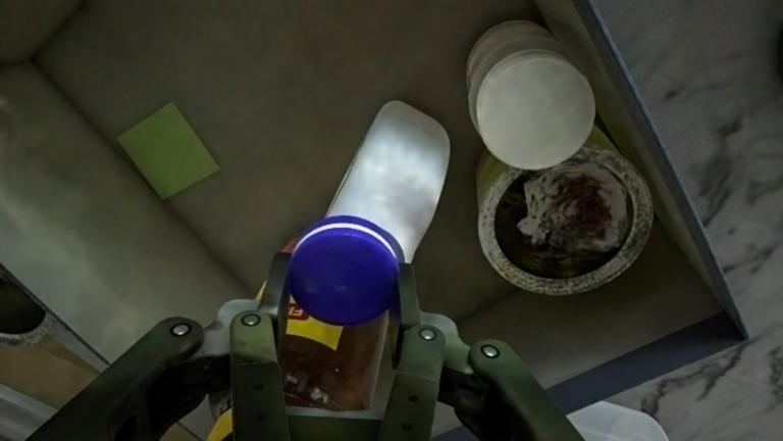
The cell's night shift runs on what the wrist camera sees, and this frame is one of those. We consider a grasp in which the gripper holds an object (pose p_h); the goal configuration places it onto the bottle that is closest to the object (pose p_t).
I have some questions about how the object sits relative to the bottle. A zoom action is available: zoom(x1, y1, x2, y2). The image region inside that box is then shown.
zoom(240, 130, 470, 360)
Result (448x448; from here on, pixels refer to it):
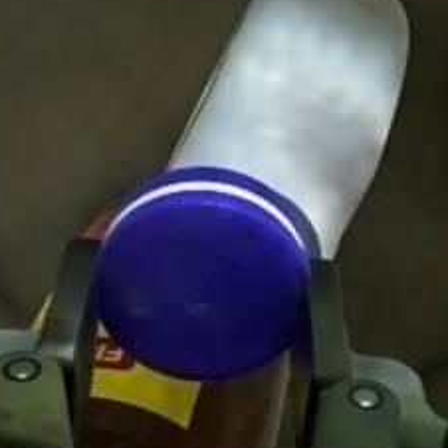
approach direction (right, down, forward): [0.11, -0.45, 0.89]
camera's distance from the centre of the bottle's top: 21.0 cm
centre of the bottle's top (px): (240, 254)
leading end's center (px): (207, 256)
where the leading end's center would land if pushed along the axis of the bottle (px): (211, 245)
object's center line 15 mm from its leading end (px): (201, 299)
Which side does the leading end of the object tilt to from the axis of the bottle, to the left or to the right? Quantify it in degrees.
left, 6.7°
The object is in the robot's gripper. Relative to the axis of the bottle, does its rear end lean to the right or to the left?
right
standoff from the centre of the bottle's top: 4 mm
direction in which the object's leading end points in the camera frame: [-0.01, -0.46, 0.89]
